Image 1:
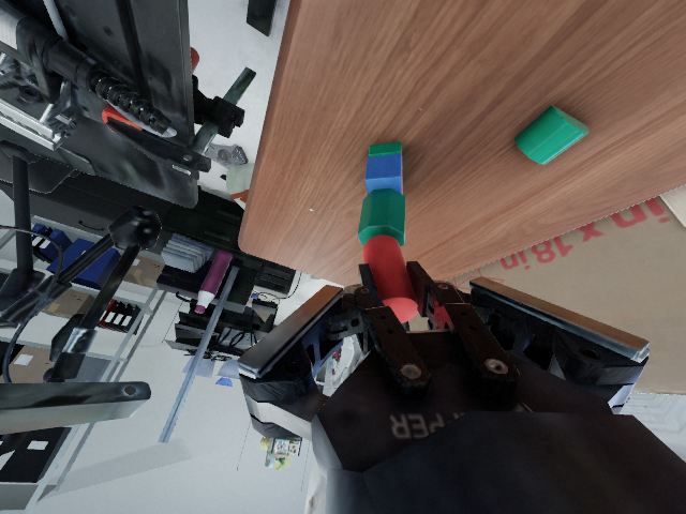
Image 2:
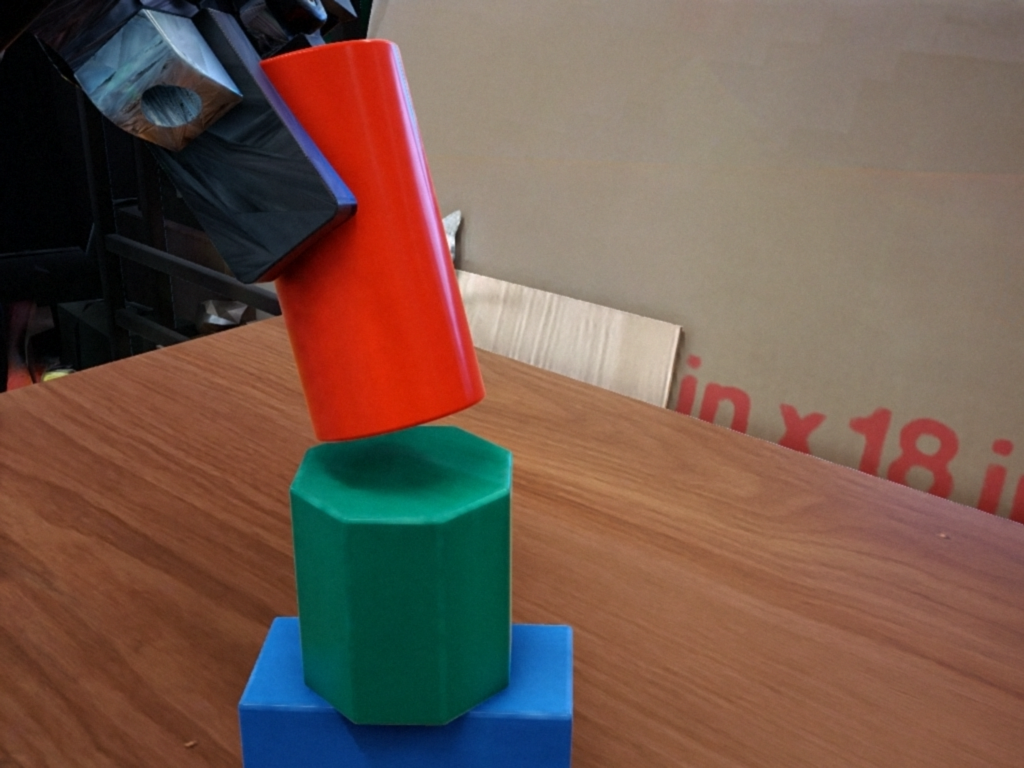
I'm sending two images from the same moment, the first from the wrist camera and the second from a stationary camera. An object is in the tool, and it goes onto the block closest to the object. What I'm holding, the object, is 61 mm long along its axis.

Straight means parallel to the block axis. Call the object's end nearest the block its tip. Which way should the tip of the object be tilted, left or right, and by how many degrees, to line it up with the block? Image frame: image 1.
Right, 11 degrees
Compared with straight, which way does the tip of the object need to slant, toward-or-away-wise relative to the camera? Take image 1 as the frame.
Toward the camera
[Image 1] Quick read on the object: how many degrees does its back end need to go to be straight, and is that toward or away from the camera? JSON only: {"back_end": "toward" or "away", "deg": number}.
{"back_end": "away", "deg": 17}
